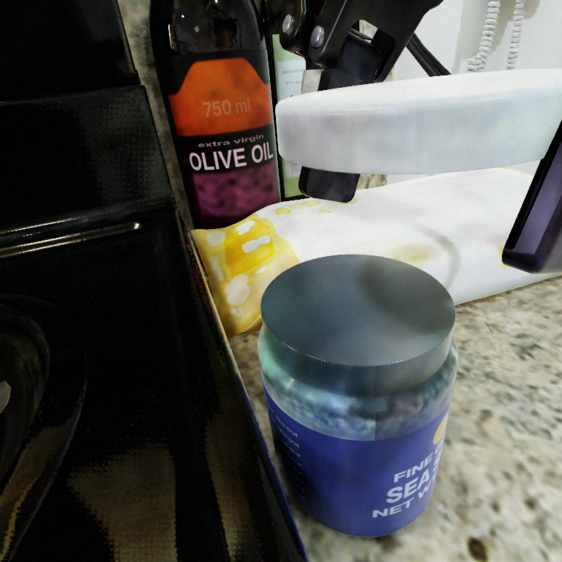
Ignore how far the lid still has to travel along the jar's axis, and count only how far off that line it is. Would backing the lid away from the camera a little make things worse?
Yes
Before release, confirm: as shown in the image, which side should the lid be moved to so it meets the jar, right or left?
Left
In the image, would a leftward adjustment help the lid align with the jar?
Yes
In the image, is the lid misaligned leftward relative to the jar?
No
